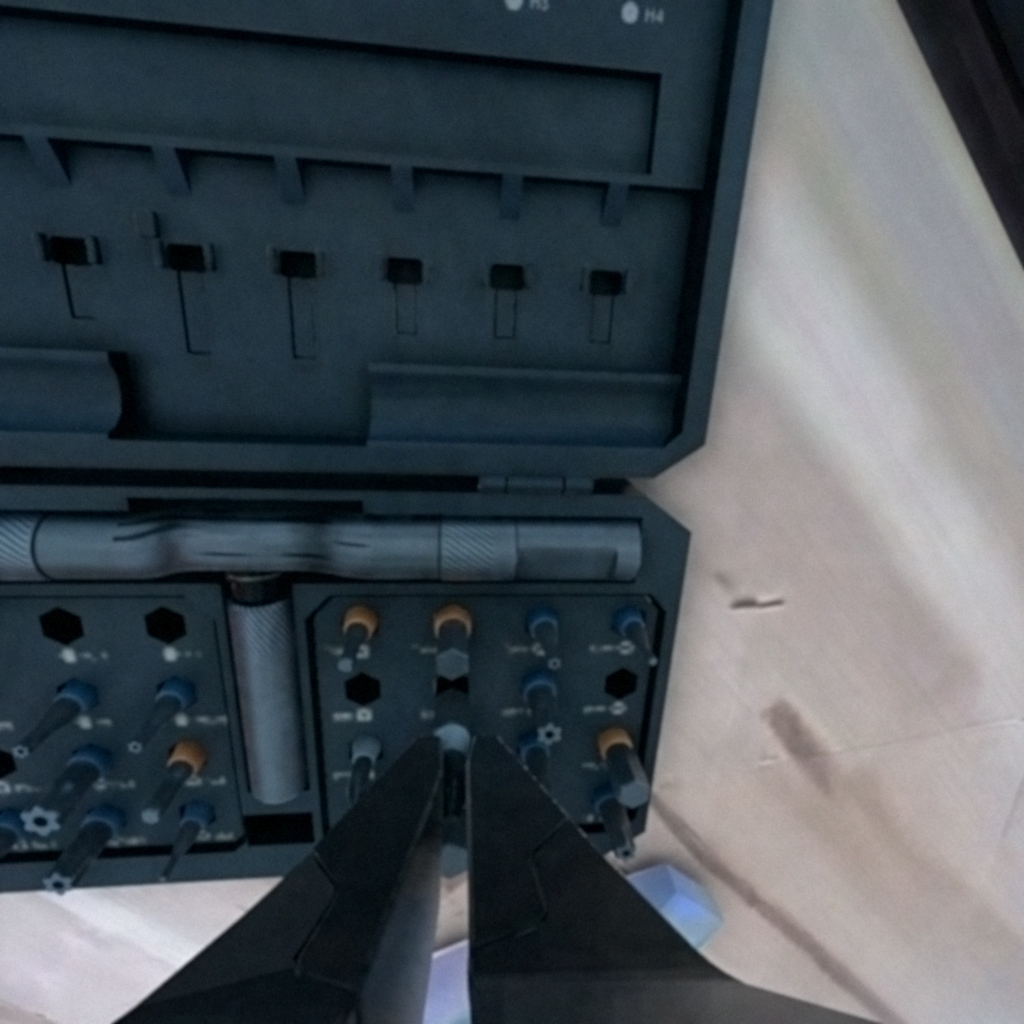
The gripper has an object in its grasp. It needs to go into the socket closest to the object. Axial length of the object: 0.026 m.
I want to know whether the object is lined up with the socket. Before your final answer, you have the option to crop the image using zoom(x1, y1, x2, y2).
zoom(290, 570, 580, 860)
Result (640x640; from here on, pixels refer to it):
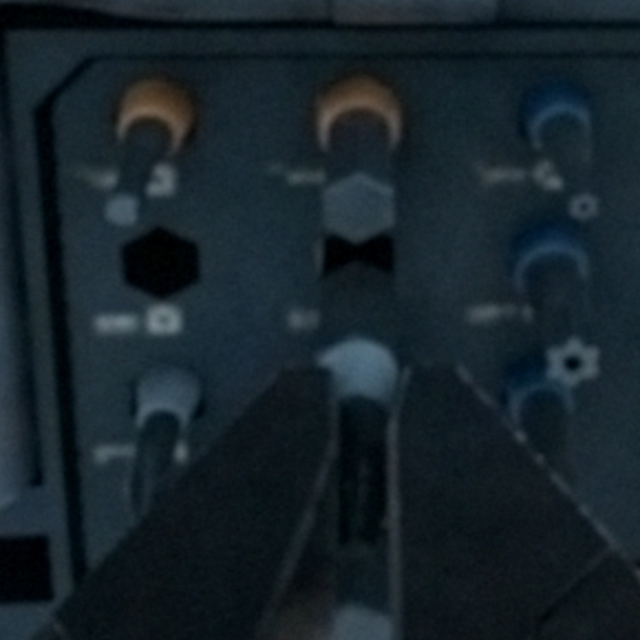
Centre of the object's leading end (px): [357, 291]
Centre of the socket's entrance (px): [357, 259]
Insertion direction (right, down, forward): [-0.10, -0.30, 0.95]
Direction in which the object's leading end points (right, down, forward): [-0.10, -0.32, 0.94]
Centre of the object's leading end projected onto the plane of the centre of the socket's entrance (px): [358, 231]
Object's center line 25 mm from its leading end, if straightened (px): [353, 537]
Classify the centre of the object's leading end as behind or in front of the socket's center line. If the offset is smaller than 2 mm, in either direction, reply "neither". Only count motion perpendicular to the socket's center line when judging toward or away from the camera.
In front
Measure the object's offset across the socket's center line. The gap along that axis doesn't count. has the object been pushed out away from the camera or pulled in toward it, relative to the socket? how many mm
pulled in toward the camera, 3 mm
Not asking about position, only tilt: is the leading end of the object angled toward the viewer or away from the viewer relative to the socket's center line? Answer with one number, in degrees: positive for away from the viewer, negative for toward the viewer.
-1
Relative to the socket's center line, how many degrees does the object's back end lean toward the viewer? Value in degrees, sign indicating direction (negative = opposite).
-1
